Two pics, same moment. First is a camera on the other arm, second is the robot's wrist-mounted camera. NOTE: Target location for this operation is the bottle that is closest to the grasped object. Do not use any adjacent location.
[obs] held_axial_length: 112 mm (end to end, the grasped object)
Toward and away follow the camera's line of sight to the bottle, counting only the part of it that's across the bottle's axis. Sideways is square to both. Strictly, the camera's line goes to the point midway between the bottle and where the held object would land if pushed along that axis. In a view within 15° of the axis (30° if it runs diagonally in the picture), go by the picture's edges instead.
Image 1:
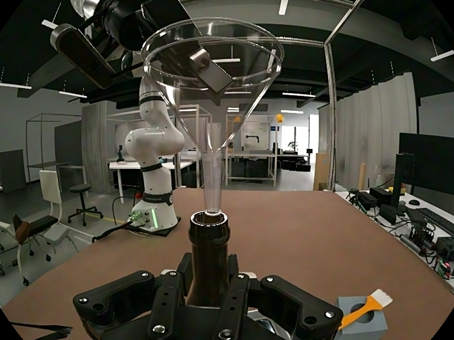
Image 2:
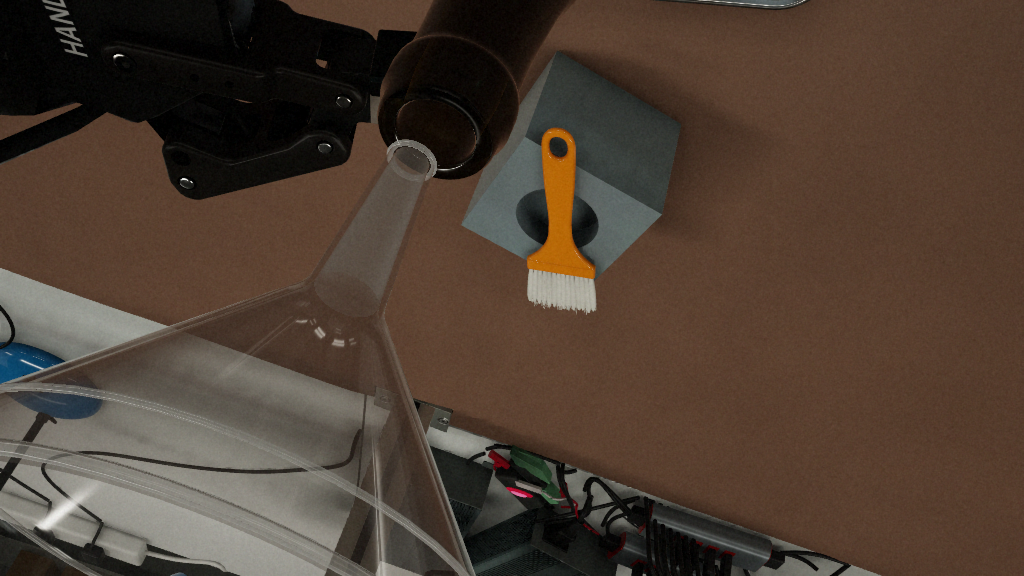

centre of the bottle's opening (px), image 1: (208, 217)
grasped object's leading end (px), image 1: (213, 212)
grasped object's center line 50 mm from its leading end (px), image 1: (211, 142)
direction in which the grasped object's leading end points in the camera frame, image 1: [0.00, 0.99, 0.17]
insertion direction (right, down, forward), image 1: [0.00, 0.99, 0.16]
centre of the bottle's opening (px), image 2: (434, 135)
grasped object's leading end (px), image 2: (413, 158)
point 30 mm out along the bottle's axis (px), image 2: (392, 225)
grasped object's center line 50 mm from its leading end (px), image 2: (332, 321)
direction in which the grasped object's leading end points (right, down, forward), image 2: [0.26, -0.74, 0.62]
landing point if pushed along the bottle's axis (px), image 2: (420, 143)
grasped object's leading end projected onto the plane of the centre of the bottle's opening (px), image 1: (213, 219)
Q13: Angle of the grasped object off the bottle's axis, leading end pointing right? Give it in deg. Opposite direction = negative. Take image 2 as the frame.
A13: +1
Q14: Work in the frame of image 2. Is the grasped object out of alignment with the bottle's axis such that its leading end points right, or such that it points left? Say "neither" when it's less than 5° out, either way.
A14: neither
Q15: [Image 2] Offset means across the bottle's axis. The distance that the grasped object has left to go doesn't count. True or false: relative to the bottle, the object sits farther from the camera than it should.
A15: True
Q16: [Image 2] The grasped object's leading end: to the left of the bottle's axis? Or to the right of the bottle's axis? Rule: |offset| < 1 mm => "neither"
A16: left
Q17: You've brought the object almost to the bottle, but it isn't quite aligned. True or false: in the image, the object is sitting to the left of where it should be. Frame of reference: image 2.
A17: True
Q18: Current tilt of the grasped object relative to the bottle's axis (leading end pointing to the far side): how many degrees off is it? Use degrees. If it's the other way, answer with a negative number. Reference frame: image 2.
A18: 0
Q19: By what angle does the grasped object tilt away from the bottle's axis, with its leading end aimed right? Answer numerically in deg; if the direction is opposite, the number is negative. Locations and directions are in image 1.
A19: 0
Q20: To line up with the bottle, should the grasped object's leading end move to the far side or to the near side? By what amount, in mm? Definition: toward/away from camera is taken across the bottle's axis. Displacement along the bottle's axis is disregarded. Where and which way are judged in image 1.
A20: far side, 3.7 mm
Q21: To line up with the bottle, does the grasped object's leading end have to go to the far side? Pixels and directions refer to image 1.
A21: yes
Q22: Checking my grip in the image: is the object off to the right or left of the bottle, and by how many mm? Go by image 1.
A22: Right, 3.2 mm
